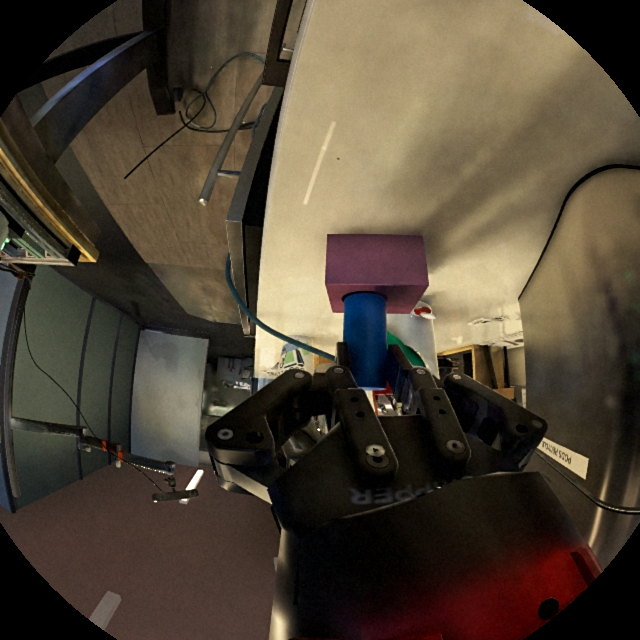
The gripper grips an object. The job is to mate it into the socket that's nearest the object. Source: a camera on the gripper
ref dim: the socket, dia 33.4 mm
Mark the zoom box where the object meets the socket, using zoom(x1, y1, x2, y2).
zoom(280, 250, 450, 420)
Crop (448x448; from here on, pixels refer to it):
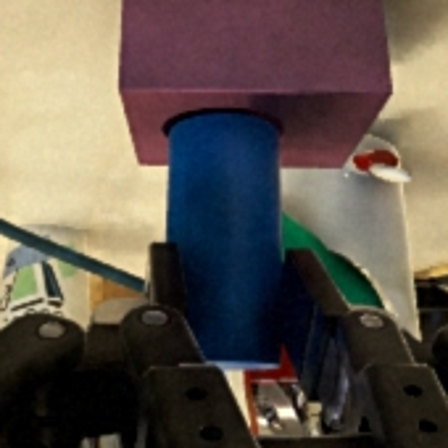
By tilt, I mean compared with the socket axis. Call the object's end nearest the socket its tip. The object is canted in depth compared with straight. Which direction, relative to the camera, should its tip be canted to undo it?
Toward the camera
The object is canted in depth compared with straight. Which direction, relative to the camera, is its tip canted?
Away from the camera
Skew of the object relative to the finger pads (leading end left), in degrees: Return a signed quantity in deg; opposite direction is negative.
-1
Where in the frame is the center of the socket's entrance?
(223, 130)
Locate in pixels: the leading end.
(224, 135)
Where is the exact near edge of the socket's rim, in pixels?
(223, 107)
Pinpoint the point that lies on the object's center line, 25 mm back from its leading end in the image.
(223, 225)
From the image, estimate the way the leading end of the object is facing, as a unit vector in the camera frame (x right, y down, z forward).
[0.06, -0.94, 0.32]
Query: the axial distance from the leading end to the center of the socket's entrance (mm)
2
